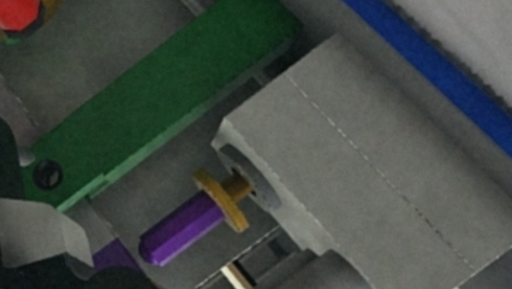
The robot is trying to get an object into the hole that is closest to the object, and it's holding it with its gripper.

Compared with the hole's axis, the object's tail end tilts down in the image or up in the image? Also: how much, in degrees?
Down, 2°

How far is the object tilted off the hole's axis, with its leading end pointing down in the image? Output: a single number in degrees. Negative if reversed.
-2

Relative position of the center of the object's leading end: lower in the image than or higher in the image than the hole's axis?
Higher

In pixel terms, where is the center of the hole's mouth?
(47,175)

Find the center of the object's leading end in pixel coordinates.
(30,157)

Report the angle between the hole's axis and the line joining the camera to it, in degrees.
11°

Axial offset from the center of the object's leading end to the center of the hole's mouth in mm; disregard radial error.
Unclear when looking along the axis: about 10 to 32 mm. A look from the side would settle it.

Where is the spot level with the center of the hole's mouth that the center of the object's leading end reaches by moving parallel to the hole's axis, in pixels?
(40,164)
